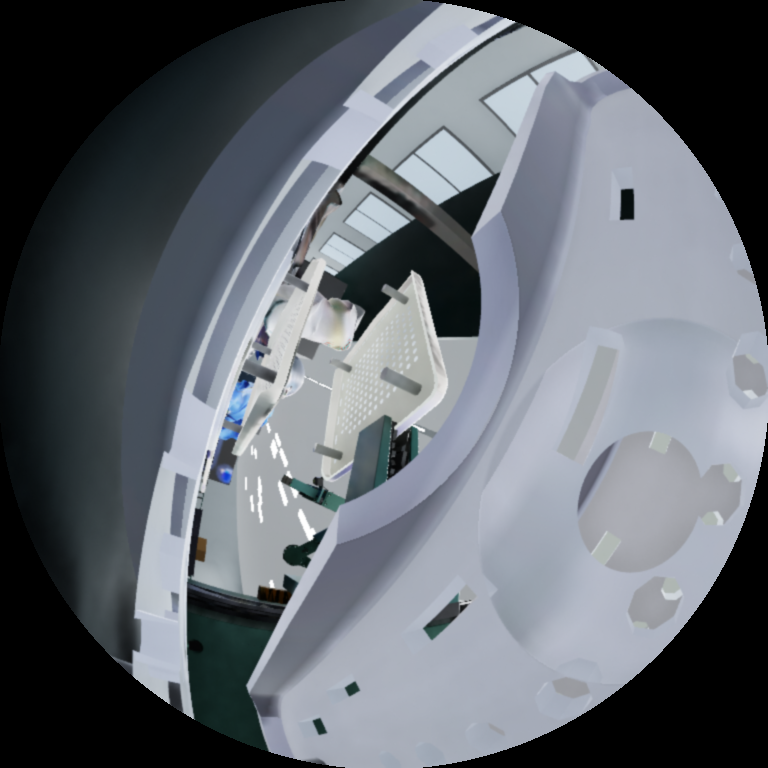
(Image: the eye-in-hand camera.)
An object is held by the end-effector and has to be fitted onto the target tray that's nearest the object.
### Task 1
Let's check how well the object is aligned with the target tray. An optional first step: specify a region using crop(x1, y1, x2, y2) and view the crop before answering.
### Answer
crop(160, 100, 560, 500)
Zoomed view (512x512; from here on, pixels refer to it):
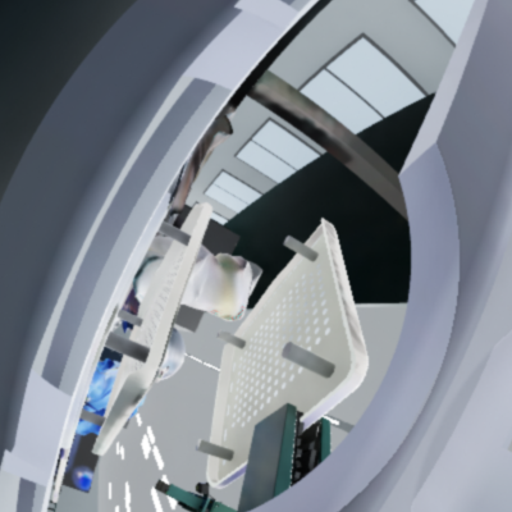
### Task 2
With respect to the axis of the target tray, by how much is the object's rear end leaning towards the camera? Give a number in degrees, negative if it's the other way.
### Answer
5
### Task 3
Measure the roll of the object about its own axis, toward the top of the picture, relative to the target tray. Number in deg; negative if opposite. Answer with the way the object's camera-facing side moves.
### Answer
6
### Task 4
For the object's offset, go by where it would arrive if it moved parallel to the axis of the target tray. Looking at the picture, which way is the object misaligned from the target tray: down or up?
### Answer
Up
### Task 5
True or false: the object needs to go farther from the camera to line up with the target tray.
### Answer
True
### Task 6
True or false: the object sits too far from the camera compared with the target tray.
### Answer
False
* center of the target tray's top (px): [150, 333]
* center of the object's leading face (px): [241, 339]
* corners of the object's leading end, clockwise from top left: [289, 233], [291, 350], [194, 452], [217, 333]
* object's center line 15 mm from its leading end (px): [267, 350]
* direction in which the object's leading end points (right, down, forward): [-0.83, -0.38, -0.41]
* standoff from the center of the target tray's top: 39.2 mm
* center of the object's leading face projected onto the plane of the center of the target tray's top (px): [170, 306]
